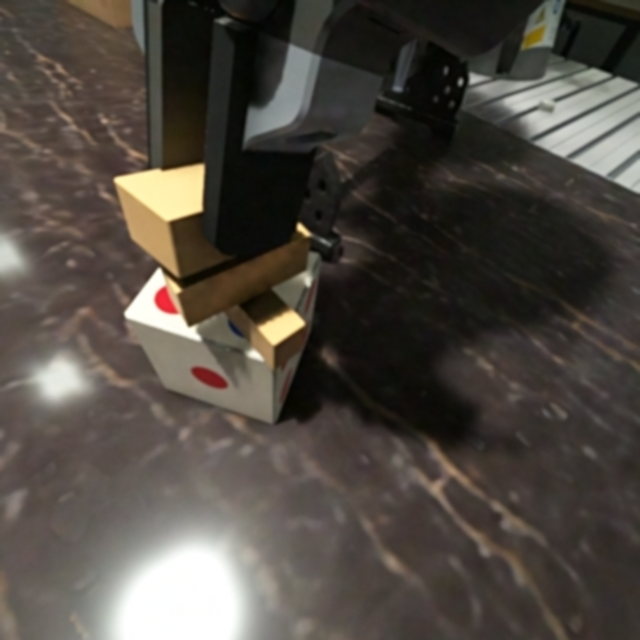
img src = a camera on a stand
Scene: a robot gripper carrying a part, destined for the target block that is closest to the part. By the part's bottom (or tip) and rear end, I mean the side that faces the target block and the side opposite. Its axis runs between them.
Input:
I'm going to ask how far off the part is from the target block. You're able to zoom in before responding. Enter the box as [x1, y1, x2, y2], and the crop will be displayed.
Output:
[40, 70, 380, 410]
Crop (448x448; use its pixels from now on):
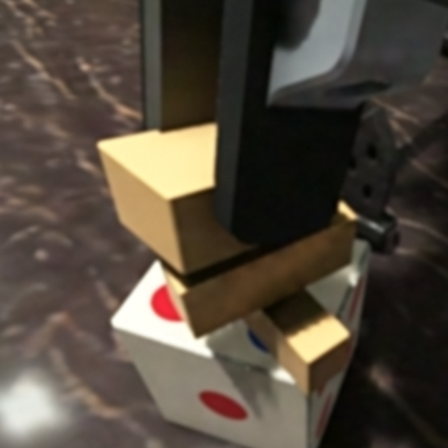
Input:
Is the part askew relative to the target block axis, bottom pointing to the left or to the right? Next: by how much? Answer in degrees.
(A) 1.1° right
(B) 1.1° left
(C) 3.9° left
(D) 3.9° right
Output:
C
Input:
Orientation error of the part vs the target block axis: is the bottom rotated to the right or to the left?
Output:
left
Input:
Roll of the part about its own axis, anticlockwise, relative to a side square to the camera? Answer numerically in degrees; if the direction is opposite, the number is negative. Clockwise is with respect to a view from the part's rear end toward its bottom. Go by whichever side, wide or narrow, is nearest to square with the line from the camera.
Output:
30.9
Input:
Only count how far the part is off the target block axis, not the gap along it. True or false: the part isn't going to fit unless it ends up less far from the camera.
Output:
False
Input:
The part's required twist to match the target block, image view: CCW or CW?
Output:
CW
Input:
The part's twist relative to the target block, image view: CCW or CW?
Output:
CCW
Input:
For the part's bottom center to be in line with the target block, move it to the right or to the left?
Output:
right
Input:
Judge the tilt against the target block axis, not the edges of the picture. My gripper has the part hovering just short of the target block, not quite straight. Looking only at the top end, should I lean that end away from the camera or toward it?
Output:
Toward the camera.
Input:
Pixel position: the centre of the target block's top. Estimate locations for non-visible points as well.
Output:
(263, 232)
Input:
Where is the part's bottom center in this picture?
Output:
(238, 217)
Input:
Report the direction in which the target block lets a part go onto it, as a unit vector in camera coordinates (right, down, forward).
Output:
[-0.11, 0.60, 0.79]
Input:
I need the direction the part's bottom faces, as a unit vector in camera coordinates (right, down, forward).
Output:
[-0.17, 0.65, 0.74]
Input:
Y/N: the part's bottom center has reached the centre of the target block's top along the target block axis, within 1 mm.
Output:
no
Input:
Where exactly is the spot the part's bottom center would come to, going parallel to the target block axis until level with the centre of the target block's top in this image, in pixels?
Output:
(242, 240)
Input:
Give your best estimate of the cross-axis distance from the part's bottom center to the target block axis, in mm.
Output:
5
